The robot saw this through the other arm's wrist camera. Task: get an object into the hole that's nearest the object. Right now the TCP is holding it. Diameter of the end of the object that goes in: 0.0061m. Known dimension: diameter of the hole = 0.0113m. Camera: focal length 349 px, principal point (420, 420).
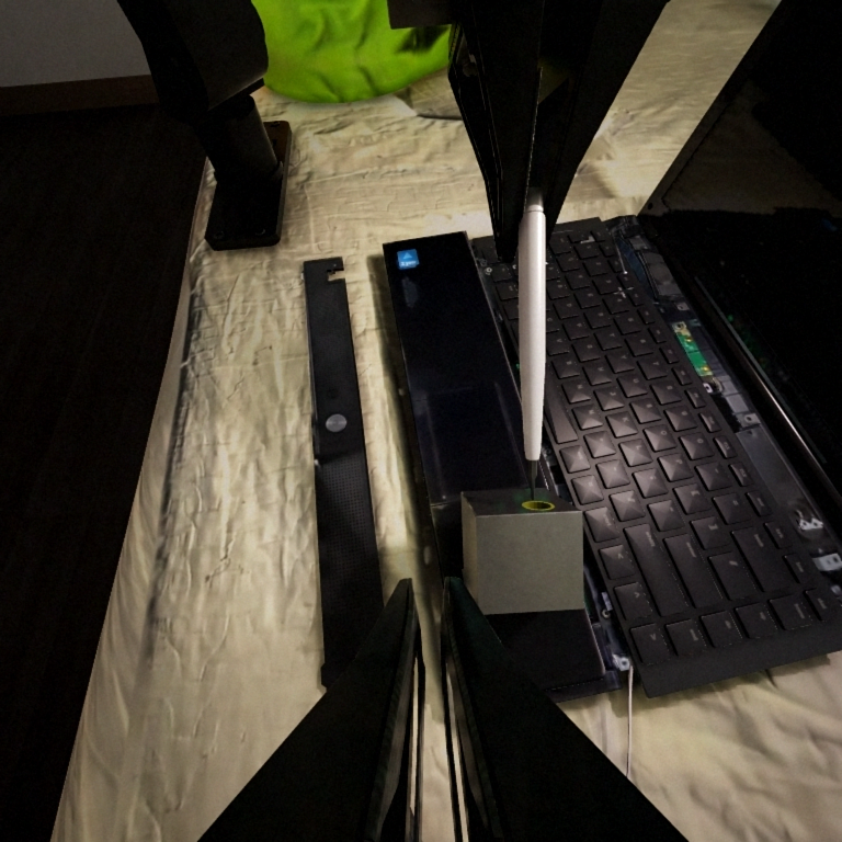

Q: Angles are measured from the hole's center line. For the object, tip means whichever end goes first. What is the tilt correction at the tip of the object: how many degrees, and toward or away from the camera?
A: 3° toward the camera
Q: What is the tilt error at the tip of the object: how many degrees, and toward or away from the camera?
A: 3° away from the camera
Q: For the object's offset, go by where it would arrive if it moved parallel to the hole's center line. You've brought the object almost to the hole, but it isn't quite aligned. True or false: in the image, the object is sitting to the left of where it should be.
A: True
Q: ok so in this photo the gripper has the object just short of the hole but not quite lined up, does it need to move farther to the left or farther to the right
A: farther to the right
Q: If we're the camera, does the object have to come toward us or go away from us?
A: away from us
